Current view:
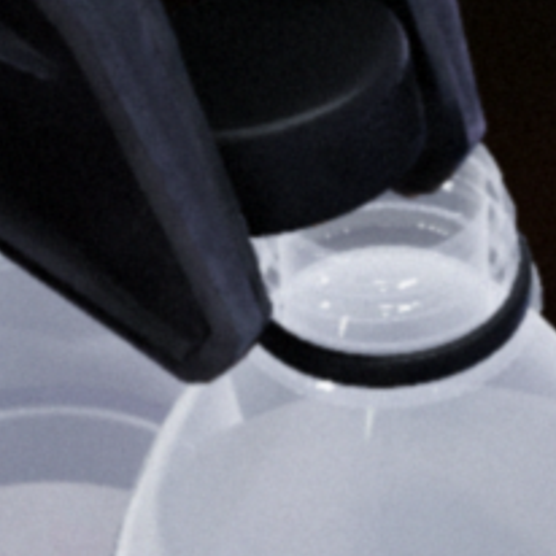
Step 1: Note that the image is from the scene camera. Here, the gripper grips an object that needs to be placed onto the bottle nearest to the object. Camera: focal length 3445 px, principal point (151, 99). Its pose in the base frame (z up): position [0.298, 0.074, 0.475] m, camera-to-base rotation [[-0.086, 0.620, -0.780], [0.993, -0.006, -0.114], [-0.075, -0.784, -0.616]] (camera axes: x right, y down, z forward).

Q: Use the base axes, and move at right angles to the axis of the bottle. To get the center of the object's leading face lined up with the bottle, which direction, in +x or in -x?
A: -x
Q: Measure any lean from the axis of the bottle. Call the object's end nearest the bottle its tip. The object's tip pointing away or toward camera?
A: toward
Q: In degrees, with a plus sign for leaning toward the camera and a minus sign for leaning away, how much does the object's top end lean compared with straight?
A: -8°
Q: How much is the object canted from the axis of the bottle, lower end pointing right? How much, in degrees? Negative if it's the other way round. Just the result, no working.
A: 8
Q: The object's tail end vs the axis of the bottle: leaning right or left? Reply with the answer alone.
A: Left
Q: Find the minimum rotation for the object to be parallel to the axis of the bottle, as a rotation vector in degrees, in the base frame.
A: [-9, 7, 0]
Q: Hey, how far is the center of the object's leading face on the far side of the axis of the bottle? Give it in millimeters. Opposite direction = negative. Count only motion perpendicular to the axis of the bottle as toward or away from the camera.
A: -4.9
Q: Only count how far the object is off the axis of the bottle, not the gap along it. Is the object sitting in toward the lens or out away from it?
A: in
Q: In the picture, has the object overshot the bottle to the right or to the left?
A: It has overshot to the left.
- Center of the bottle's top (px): (380, 185)
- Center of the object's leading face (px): (276, 154)
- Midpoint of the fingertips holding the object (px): (380, 209)
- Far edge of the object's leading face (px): (276, 77)
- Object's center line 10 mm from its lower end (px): (256, 68)
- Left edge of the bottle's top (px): (257, 192)
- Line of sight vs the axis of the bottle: 50 degrees
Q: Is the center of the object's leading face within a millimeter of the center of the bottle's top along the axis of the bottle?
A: No
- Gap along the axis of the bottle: 8.8 mm
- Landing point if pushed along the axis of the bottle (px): (281, 222)
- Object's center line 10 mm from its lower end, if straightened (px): (271, 74)
